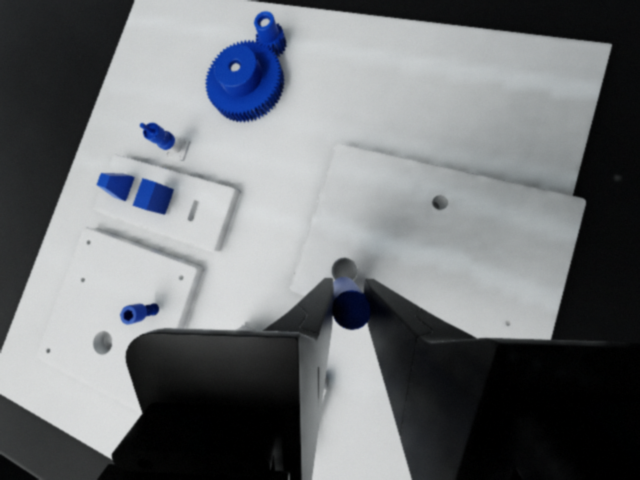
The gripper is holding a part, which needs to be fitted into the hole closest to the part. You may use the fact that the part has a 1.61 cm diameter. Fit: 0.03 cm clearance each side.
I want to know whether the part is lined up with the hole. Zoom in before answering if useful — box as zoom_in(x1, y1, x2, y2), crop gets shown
zoom_in(290, 230, 400, 340)
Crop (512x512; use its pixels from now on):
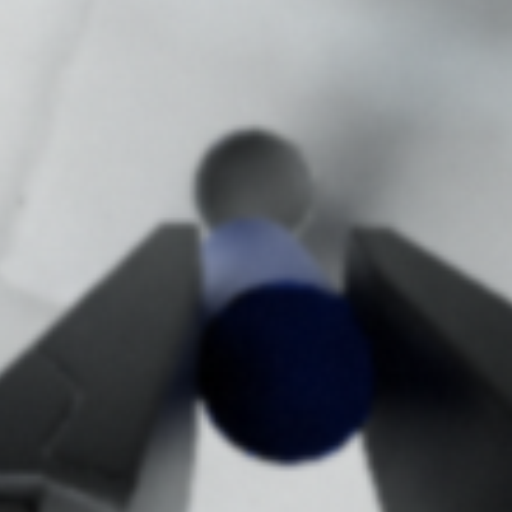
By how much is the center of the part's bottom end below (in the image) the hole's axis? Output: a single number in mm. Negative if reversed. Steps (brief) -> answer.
Leading end at (251, 277), hole at (255, 189)
Gap along the axis ≈ 1.6 mm
Pushed straight in, it lands at (251, 275)
Its miss has a component of 86.1 px toward the bottom of the picture
Scale that way ≈ 7.38 px/mm
Offset = 86.1 / 7.38 = 11.7 mm
Answer: 11.7
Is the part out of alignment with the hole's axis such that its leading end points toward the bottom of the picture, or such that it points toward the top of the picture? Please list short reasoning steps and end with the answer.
Leading end at (251, 277)
30 mm back along its center line: (269, 326)
If it were straight, that would be at (239, 311)
The difference has a component of 14.8 px toward the bottom of the picture
At about 9.58 px/mm, that's 14.8 / 9.58 = 1.5 mm
Its back end leans asin(1.5 / 30) = 3° that way, so its leading end points toward the top of the picture
Answer: up
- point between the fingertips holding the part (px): (258, 272)
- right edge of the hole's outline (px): (317, 189)
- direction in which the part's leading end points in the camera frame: [0.04, 0.05, 1.00]
